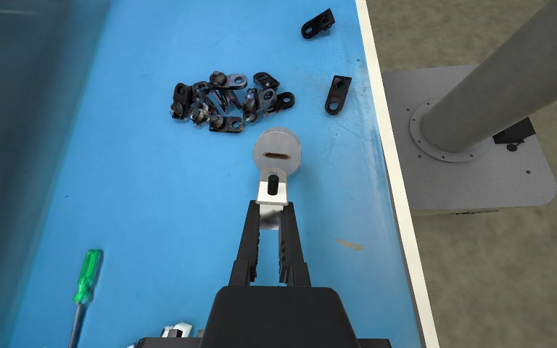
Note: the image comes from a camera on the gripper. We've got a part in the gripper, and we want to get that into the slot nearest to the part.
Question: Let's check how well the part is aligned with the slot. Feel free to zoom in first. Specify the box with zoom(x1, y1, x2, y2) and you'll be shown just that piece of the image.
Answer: zoom(240, 130, 340, 230)
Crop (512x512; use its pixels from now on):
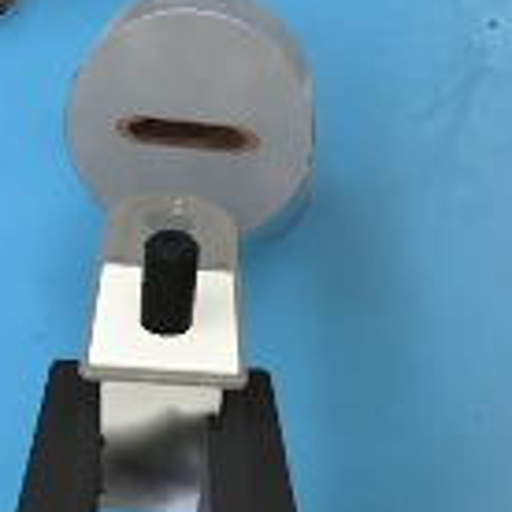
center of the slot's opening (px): (187, 134)
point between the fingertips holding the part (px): (157, 417)
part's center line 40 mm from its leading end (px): (162, 376)
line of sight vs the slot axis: 22 deg
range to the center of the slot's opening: 15.6 cm
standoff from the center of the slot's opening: 23 mm
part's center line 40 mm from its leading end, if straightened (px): (128, 362)
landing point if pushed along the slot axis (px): (186, 133)
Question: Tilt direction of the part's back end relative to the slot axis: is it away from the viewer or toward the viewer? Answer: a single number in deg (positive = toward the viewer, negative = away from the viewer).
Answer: -1
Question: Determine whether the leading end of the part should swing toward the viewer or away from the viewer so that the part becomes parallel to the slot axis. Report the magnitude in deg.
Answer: away, 1 deg
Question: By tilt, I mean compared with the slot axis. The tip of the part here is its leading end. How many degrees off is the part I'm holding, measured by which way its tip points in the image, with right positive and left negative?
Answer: -5°
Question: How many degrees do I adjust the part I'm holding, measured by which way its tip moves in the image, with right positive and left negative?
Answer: 5°
